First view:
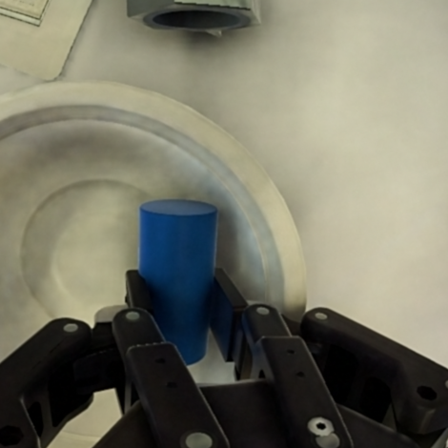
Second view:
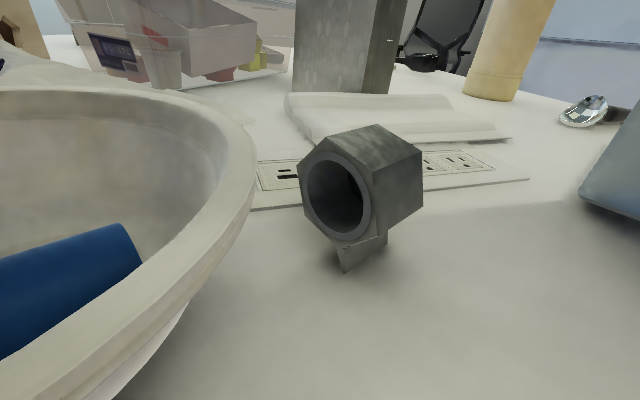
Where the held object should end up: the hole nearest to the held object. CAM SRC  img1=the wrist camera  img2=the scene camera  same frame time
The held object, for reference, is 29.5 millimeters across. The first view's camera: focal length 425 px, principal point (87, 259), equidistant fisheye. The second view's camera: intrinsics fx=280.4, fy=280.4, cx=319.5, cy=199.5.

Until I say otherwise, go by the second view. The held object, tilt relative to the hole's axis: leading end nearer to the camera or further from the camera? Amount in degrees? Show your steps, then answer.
Leading end at (140, 272)
20 mm back along its center line: (41, 314)
If it were straight, that would be at (42, 314)
The difference has a component of 0.2 px nearer to the camera
At about 0.99 px/mm, that's 0.2 / 0.99 = 0.2 mm
Its rear end leans asin(0.2 / 20) = 1° that way, so its leading end points further from the camera
Answer: further, 1°

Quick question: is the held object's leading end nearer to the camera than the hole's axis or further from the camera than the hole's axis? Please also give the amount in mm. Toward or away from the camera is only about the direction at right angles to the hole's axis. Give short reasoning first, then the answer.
The second view: leading end at (140, 272), hole at (332, 197)
The first view: leading end at (178, 206), hole at (196, 20)
Let g be the gap along the axis, d the offset away from the second view's camera, and s the offset downward in the second view
s ≈ -2.8 mm
In the second view it looks 55.5 mm out along the axis: 0.76 g + 0.65 d + 0.01 s = 55.5
In the first view it looks -6.8 mm across the axis (right is positive): -0.78 d + 0.63 s = -6.8
Solving: g = 67.5 mm, d = 6.5 mm
Answer: further, 6.5 mm
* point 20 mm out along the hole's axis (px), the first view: (198, 75)
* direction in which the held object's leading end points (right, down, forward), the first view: [-0.03, -0.95, -0.33]
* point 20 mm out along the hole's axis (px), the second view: (294, 214)
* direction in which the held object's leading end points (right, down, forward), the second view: [0.71, -0.31, 0.63]
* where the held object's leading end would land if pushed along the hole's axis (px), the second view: (320, 195)
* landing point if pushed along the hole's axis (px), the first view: (177, 21)
